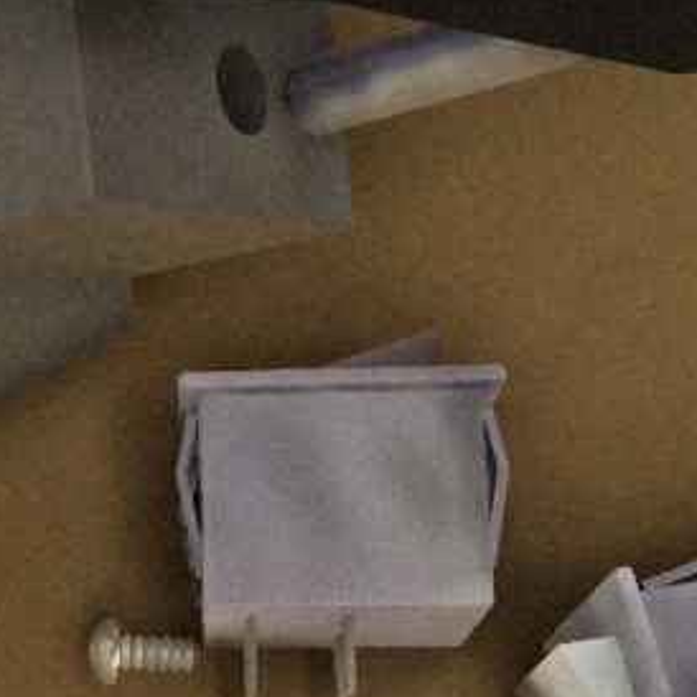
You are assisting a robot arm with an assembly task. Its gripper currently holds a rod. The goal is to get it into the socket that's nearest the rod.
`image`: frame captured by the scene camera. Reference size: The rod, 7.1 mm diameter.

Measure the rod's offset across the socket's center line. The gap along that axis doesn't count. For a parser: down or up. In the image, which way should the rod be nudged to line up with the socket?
up
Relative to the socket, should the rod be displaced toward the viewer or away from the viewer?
Toward the viewer
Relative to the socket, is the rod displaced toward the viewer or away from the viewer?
Away from the viewer
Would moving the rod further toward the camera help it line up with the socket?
Yes
